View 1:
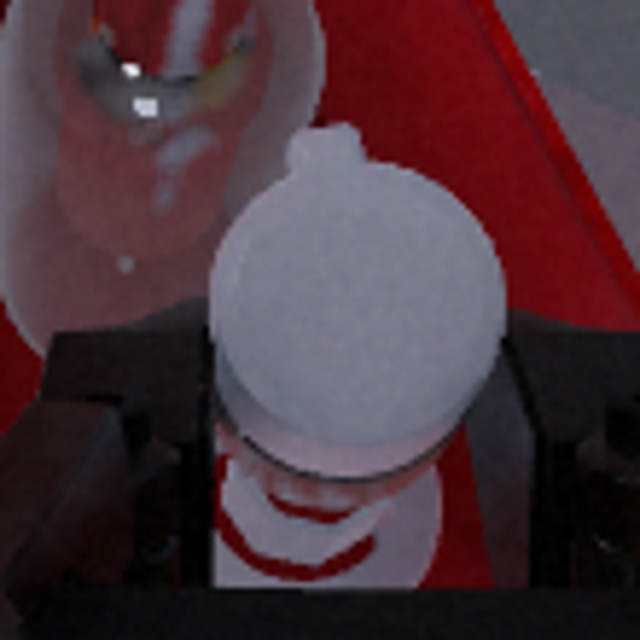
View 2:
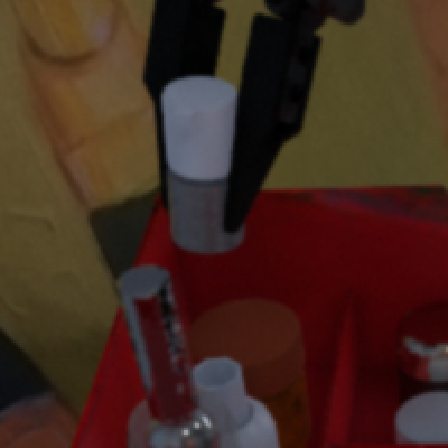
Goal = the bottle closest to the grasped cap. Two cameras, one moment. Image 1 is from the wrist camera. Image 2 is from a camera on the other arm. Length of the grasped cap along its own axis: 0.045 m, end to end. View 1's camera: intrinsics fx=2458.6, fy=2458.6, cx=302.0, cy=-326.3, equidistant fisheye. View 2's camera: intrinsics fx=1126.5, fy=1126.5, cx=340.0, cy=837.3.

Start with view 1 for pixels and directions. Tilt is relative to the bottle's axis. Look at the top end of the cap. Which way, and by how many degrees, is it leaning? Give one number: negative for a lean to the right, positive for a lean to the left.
+5°

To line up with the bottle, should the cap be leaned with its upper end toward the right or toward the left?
Its upper end should be leaned toward the right.

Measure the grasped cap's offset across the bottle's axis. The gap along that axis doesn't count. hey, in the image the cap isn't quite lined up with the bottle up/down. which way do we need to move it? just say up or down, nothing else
up

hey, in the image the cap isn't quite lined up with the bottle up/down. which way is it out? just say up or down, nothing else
down

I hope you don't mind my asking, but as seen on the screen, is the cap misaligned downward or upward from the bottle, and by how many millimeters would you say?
Downward, 4.9 mm

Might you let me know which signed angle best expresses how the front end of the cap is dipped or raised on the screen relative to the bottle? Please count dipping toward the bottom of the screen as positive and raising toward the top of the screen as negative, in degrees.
-6°

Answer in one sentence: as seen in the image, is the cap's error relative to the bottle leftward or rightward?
Its error is leftward.
